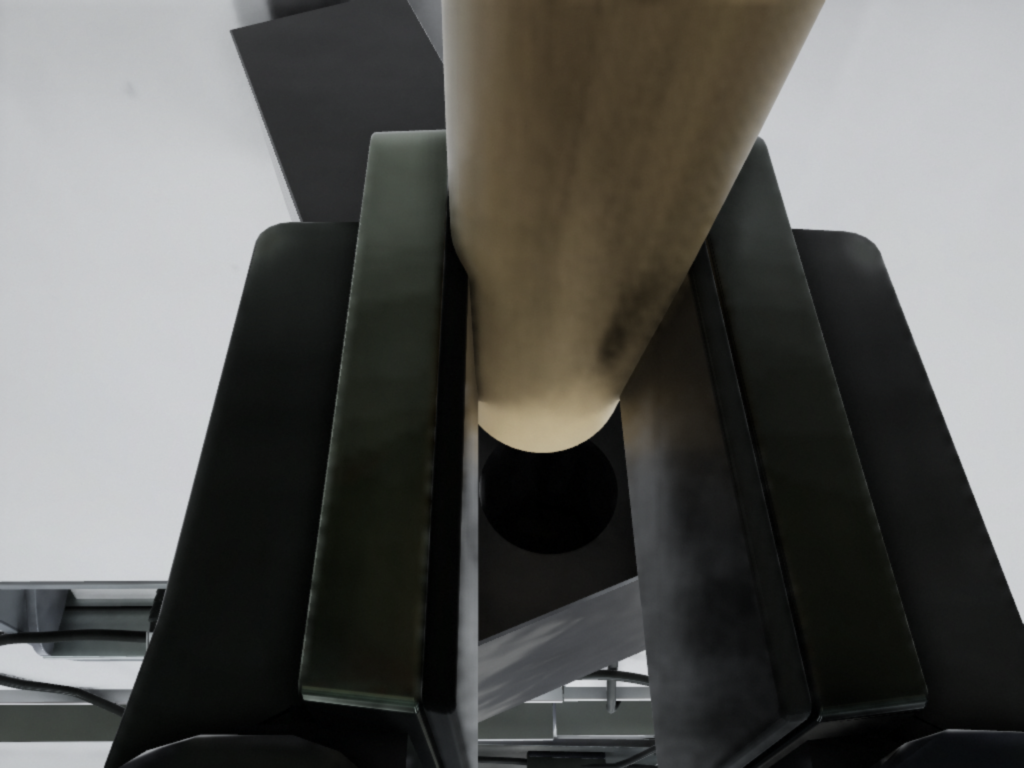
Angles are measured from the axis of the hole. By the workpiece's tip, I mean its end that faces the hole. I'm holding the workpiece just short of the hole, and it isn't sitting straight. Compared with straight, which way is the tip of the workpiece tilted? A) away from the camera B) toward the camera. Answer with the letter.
A

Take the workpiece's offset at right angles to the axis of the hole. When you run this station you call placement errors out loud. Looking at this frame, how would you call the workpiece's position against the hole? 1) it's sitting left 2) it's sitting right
1

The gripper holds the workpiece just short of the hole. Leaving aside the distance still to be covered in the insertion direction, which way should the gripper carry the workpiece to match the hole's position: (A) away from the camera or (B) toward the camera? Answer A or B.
B

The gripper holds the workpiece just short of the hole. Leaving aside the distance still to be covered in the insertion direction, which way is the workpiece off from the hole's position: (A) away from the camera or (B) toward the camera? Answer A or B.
A

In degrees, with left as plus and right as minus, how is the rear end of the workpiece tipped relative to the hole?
-3°
